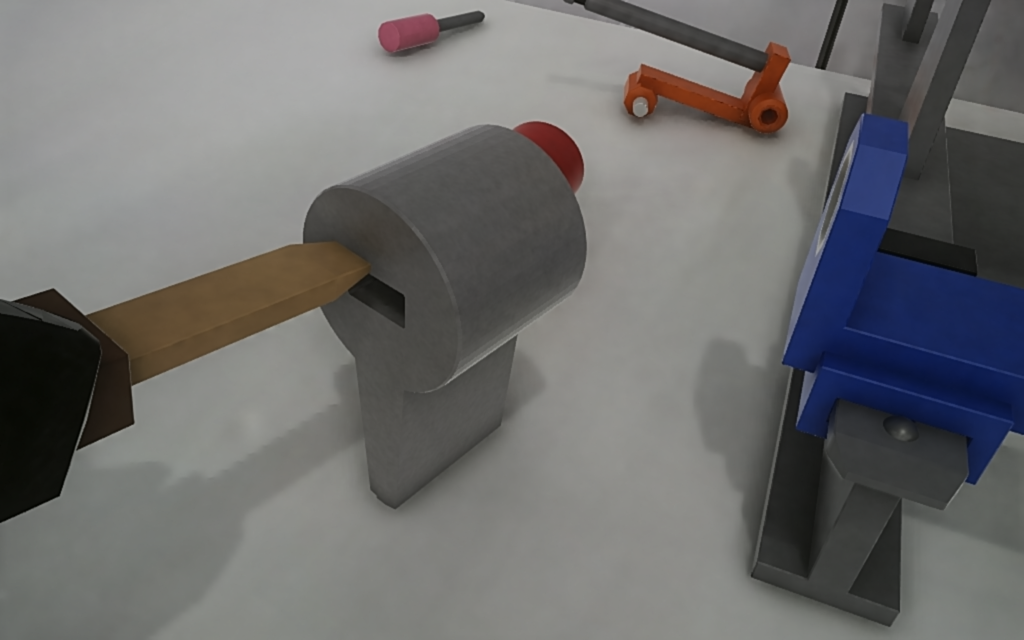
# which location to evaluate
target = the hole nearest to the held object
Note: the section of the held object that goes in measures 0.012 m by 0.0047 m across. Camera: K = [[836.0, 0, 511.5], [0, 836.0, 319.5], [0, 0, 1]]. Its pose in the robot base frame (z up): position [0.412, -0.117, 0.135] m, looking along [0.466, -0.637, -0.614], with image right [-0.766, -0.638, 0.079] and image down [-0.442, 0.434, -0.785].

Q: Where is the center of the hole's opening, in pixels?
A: [375, 294]
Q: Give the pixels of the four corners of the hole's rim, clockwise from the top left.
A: [346, 259], [405, 295], [405, 329], [348, 293]
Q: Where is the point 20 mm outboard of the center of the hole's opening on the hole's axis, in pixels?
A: [283, 345]
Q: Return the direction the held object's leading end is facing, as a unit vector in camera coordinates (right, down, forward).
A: [0.62, -0.34, 0.70]
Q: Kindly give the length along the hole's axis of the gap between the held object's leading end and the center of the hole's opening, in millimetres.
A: 2.2 mm
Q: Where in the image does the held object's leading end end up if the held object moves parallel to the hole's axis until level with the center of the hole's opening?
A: [363, 251]
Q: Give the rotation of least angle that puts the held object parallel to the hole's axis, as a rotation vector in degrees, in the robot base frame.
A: [-7, 0, 0]
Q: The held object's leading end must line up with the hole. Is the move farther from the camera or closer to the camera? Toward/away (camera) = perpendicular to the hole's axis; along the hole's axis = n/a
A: Farther
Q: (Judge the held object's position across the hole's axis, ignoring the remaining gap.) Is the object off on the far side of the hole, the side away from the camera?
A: No
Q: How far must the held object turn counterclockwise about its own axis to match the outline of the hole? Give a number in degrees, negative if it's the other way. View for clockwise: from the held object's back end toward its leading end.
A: 2.6
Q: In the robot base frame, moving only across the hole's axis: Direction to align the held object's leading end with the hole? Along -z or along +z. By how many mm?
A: -z, 7.7 mm
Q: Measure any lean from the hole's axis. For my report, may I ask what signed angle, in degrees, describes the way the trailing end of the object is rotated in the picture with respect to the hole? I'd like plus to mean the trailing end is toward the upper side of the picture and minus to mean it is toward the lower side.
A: +4.6°
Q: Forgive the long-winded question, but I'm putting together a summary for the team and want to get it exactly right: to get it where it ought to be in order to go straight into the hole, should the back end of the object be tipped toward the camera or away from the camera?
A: Away
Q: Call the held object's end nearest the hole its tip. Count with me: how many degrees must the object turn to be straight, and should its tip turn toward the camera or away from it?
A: 4.7 degrees, toward the camera.
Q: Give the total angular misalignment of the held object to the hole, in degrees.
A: 6.6 degrees
